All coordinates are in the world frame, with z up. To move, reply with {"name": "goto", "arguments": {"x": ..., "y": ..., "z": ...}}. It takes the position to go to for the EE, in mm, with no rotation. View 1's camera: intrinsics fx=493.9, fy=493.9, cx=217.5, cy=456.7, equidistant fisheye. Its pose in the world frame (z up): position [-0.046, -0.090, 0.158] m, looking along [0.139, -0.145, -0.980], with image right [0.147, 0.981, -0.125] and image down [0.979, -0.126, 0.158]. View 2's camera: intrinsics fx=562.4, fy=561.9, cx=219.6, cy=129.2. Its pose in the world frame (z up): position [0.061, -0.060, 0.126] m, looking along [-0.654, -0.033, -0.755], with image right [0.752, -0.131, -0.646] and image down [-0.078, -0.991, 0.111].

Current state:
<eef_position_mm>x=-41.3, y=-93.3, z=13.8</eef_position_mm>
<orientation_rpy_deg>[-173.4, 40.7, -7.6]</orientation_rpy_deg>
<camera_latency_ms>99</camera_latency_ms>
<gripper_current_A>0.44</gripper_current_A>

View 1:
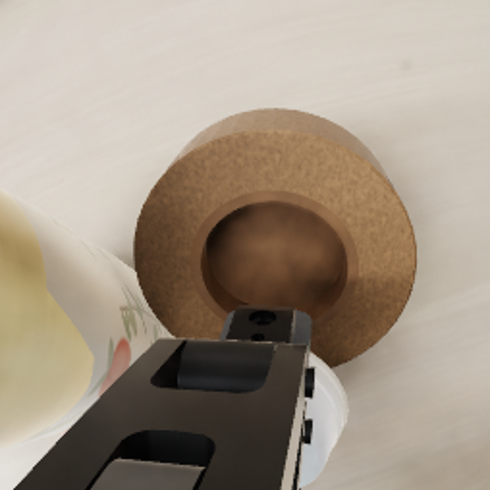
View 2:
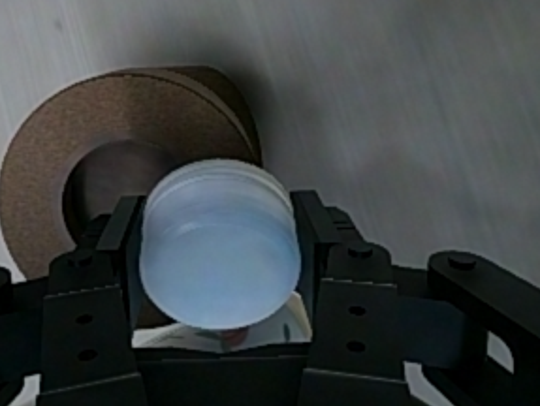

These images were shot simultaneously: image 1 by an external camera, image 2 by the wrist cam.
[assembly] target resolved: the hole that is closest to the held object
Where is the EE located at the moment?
x=-41.3, y=-93.3, z=13.8

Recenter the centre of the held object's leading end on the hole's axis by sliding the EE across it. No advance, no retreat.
{"name": "goto", "arguments": {"x": -62.7, "y": -92.7, "z": 31.9}}
